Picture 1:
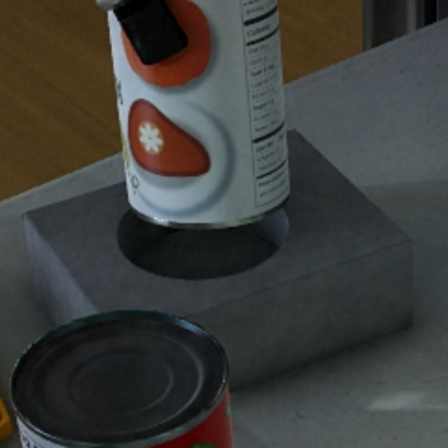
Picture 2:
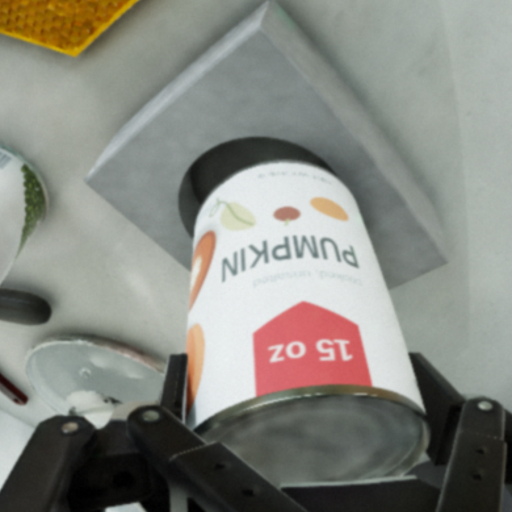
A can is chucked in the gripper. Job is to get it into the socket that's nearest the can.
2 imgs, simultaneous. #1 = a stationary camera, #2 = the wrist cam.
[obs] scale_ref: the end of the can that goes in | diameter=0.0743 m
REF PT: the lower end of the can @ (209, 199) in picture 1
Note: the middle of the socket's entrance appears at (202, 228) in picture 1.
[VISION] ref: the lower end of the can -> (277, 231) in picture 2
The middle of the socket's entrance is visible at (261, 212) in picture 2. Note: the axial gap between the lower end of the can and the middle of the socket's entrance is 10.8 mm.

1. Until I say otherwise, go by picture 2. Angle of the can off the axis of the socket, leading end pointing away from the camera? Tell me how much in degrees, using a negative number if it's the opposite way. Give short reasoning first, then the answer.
Leading end at (277, 231)
50 mm back along its center line: (289, 312)
If it were straight, that would be at (265, 316)
The difference has a component of 6.3 px towards the camera
At about 1.78 px/mm, that's 6.3 / 1.78 = 3.5 mm
Its back end leans asin(3.5 / 50) = 4° that way, so its leading end points away from the camera
Final answer: 4

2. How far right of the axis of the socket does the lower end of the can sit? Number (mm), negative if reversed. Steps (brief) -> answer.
Leading end at (277, 231), socket at (261, 212)
Gap along the axis ≈ 10.8 mm
Pushed straight in, it lands at (279, 216)
Its miss has a component of 18.7 px right
Scale that way ≈ 2.18 px/mm
Offset = 18.7 / 2.18 = 8.6 mm
Final answer: 8.6

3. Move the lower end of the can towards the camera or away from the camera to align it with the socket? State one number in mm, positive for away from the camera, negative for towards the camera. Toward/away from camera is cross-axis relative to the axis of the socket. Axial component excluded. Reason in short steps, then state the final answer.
Picture 2: leading end at (277, 231), socket at (261, 212)
Picture 1: leading end at (209, 199), socket at (202, 228)
Let g be the gap along the axis, d the offset away from picture 2's camera, and s the offset to the right in picture 2
s ≈ 8.6 mm
In picture 2 it looks 7.2 mm out along the axis: 0.61 g + 0.79 d - 0.02 s = 7.2
In picture 1 it looks 13.0 mm out along the axis: 0.83 g - 0.24 d + 0.5 s = 13.0
Solving: g = 10.8 mm, d = 1.0 mm
Final answer: -1.0

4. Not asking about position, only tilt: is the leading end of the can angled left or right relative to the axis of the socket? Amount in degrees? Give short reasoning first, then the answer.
Leading end at (277, 231)
50 mm back along its center line: (289, 312)
If it were straight, that would be at (265, 316)
The difference has a component of 22.8 px right
At about 2.69 px/mm, that's 22.8 / 2.69 = 8.5 mm
Its back end leans asin(8.5 / 50) = 10° that way, so its leading end points left
Final answer: left, 10°
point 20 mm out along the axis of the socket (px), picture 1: (198, 191)
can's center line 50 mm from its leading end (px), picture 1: (201, 94)
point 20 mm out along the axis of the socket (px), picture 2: (256, 240)
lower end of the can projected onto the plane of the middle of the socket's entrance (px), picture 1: (211, 219)
